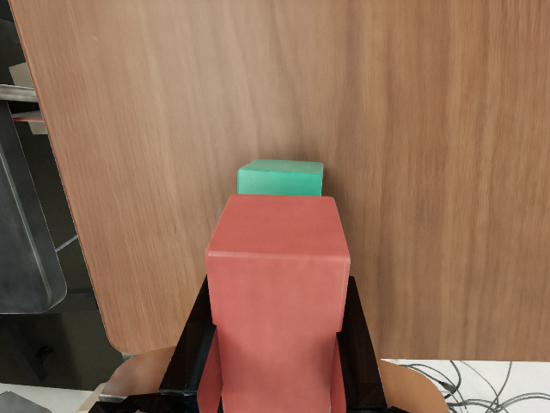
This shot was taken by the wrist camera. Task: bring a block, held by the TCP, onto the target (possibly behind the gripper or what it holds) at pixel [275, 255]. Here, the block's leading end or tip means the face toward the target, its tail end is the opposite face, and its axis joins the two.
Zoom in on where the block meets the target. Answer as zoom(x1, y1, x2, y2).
zoom(90, 100, 390, 400)
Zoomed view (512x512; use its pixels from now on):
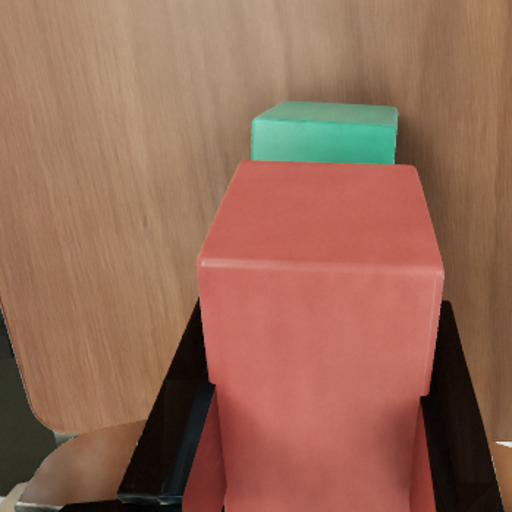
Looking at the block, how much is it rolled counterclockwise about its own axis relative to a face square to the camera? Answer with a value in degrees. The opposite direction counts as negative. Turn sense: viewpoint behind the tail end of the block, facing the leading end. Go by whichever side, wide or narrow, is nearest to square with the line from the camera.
+3
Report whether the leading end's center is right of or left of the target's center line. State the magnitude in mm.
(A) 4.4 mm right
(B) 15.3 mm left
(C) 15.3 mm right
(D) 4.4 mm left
A
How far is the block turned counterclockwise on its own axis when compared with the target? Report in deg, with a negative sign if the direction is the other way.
+1
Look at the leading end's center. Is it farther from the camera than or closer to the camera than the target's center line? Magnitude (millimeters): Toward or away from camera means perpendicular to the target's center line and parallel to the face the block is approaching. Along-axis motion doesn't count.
2.5 mm farther
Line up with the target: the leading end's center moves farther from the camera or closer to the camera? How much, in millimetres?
2.5 mm closer
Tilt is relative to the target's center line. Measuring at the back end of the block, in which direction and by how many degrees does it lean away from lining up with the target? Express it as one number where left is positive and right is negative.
-9°
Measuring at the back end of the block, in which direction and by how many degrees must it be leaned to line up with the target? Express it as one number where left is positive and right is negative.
+9°
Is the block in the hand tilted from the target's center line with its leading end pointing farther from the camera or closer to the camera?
closer
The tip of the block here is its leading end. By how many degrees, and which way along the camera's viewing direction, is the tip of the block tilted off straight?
8° toward the camera
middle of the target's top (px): (315, 264)
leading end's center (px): (325, 305)
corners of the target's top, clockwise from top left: (248, 116), (398, 126), (376, 398), (247, 379)
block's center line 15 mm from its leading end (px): (320, 365)
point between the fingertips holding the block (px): (323, 335)
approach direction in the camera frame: [0.17, -0.26, 0.95]
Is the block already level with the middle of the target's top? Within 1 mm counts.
no
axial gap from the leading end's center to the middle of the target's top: 9.7 mm
